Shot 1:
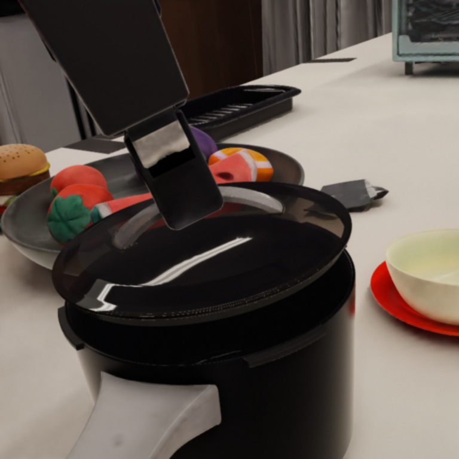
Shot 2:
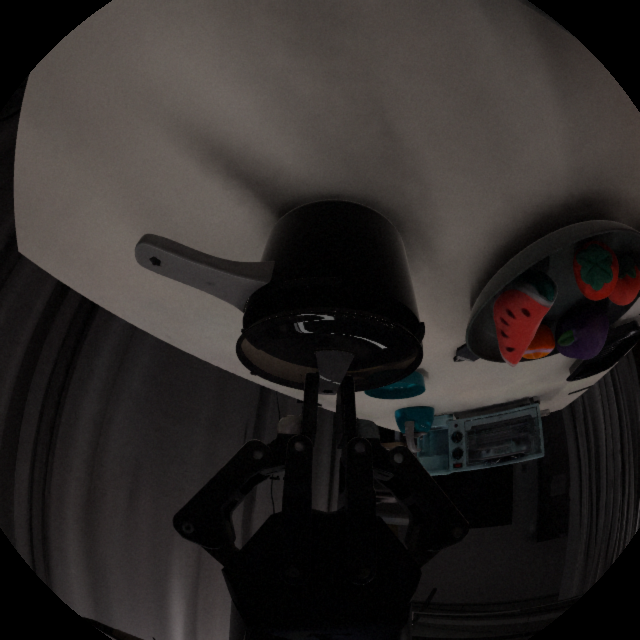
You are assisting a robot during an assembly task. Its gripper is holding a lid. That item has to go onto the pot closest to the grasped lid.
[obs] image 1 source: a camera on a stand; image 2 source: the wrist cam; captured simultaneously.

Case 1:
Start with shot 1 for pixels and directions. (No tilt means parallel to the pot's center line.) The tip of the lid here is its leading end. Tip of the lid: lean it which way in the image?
Left

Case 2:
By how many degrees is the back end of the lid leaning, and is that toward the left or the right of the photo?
2.2°, toward the left.

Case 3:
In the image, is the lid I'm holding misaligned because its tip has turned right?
Yes
